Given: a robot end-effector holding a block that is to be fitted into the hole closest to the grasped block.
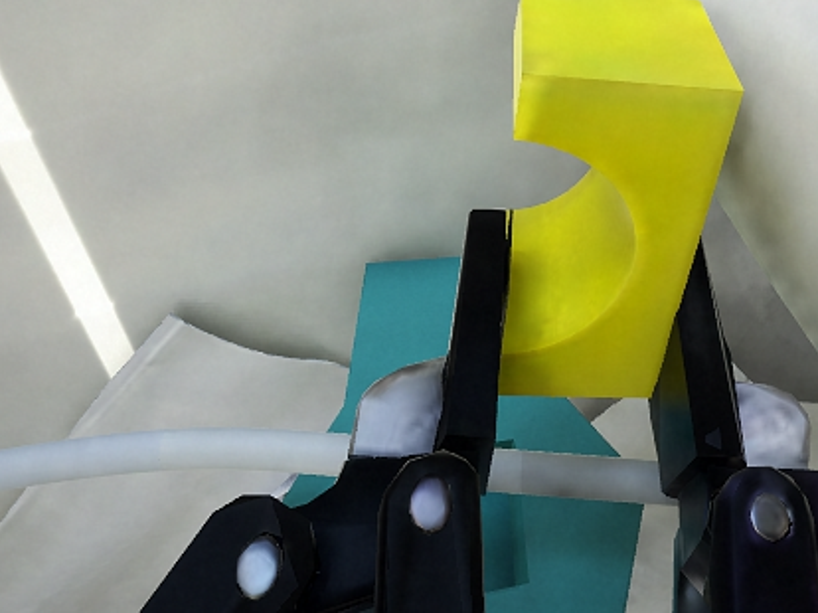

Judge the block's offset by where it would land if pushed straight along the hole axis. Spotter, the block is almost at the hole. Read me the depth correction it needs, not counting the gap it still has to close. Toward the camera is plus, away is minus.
-5.7 mm
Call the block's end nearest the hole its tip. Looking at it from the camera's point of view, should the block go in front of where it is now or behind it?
behind
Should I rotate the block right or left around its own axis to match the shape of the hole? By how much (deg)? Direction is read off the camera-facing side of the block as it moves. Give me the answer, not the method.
11° right
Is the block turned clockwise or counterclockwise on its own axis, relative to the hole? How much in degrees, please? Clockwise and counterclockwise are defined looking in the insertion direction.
11° clockwise
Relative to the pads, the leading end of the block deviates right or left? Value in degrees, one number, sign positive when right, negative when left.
-1
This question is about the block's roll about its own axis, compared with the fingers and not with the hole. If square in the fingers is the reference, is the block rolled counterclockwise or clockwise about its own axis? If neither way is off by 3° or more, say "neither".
neither
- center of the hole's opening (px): [463, 515]
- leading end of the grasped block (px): [568, 317]
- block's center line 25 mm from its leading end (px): [589, 215]
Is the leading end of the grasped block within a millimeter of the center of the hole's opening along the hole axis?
no
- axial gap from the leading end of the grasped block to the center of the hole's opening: 82.1 mm
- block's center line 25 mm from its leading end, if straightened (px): [589, 216]
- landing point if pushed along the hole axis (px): [520, 551]
